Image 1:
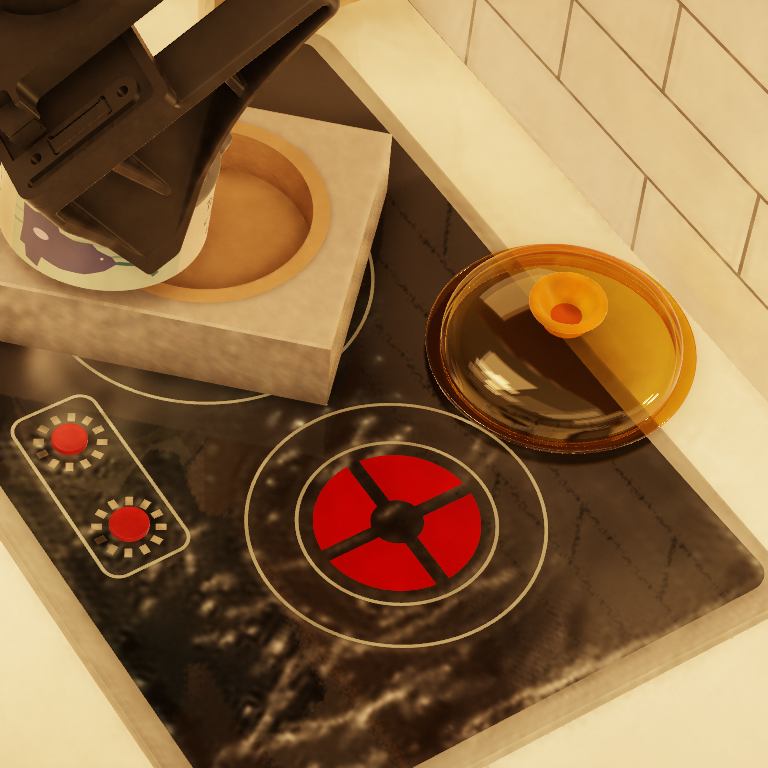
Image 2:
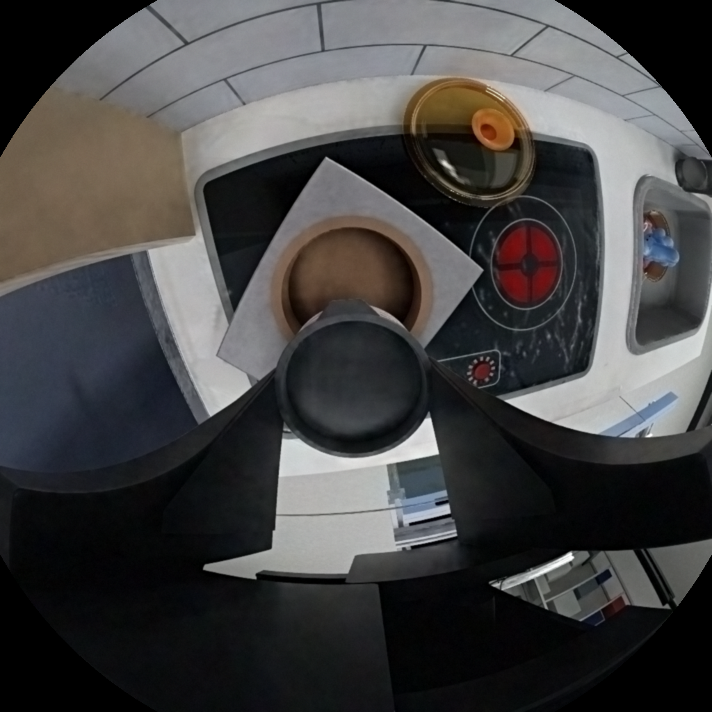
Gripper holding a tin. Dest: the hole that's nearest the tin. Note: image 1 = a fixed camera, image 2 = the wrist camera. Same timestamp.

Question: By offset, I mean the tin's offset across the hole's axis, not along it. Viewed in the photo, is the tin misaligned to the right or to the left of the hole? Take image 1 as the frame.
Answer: Left

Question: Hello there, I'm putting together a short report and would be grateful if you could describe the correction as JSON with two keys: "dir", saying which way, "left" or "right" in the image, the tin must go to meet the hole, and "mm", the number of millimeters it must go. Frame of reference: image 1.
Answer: {"dir": "right", "mm": 31.4}

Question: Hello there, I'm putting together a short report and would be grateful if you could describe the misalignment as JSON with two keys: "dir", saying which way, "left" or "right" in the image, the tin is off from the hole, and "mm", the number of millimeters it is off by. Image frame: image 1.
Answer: {"dir": "left", "mm": 31.4}

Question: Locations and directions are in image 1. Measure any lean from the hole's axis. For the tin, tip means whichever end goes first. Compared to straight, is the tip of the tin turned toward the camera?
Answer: Yes

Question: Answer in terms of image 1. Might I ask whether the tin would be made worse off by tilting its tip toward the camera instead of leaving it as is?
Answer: Yes

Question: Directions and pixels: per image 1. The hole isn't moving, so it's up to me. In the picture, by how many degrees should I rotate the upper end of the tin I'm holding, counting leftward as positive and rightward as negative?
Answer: 6°

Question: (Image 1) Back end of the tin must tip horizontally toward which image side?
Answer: Left

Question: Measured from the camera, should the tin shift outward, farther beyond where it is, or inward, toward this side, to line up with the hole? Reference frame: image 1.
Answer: Outward

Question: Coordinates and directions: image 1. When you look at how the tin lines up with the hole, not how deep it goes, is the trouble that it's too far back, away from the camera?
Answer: No
